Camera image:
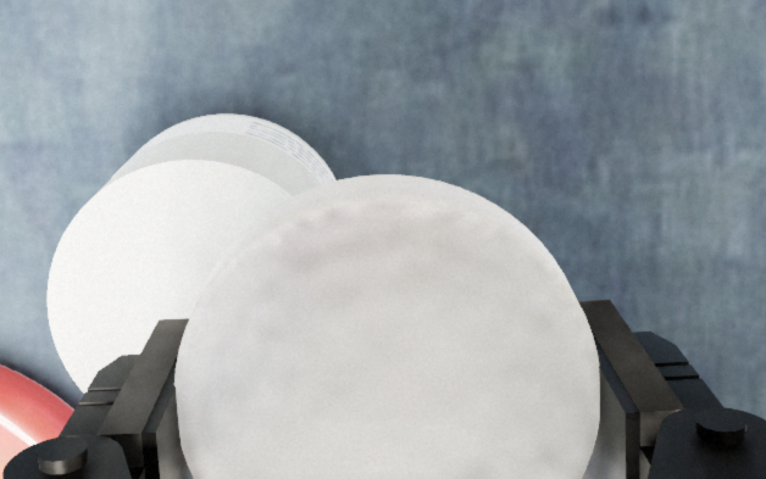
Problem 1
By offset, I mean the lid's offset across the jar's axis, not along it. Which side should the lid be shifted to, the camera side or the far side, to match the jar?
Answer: The far side, 10.0 mm.
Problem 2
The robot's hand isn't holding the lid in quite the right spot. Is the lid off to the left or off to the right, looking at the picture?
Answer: It's off to the right.
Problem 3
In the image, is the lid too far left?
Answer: No
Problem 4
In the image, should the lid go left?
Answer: Yes
